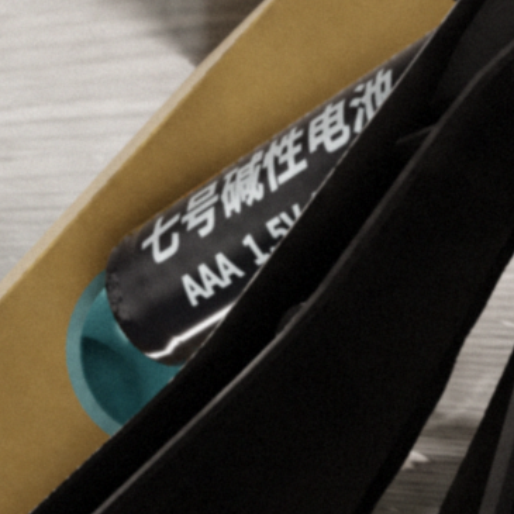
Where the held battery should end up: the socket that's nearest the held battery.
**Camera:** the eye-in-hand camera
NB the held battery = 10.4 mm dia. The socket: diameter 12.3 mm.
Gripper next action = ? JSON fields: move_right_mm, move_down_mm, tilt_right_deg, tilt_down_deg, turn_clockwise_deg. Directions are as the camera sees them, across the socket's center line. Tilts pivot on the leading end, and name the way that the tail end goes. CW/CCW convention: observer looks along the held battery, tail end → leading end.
{"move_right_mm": 1.6, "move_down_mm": 2.6, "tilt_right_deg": -23, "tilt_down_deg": 15, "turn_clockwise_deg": 0}
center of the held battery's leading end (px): [155, 302]
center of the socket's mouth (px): [162, 349]
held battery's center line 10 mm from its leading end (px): [248, 242]
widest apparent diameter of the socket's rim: 173 px
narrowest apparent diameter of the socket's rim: 162 px
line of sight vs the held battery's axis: 48°
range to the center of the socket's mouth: 15.8 cm
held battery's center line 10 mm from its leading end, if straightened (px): [197, 271]
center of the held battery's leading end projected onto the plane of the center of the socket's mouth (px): [143, 310]
